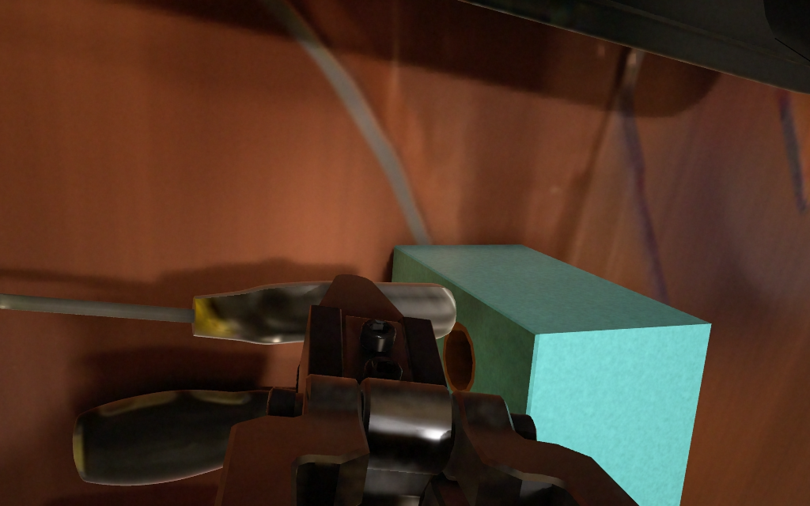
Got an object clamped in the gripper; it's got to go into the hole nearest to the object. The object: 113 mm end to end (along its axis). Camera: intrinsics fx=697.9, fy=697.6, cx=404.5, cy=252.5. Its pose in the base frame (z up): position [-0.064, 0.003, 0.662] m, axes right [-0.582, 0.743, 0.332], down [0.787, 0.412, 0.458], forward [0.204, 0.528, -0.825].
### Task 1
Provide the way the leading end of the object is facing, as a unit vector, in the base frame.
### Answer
[-0.42, 0.91, 0.00]
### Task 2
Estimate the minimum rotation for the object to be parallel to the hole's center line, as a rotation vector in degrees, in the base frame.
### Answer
[0, 0, 3]
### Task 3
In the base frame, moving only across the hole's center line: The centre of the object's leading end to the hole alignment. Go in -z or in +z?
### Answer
-z
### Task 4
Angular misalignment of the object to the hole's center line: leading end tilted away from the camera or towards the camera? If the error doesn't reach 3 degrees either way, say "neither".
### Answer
neither
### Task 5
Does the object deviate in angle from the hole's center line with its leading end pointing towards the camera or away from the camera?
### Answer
away
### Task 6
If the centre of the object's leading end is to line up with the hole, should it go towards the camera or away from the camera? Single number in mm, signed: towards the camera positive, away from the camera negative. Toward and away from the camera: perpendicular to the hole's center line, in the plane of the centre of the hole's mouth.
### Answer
-11.4
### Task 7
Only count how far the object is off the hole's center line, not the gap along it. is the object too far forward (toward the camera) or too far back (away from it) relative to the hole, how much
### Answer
too far forward, 11.4 mm
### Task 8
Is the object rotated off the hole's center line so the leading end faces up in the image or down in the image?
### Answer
down
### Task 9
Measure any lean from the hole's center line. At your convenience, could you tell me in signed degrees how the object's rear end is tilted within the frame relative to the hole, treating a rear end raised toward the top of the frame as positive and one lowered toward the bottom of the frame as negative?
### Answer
+3°
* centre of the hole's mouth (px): [458, 359]
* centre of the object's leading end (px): [448, 311]
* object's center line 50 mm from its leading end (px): [222, 309]
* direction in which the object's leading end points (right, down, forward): [0.92, 0.04, 0.39]
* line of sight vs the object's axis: 63 degrees
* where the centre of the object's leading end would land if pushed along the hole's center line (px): [476, 310]
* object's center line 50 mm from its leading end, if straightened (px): [221, 321]
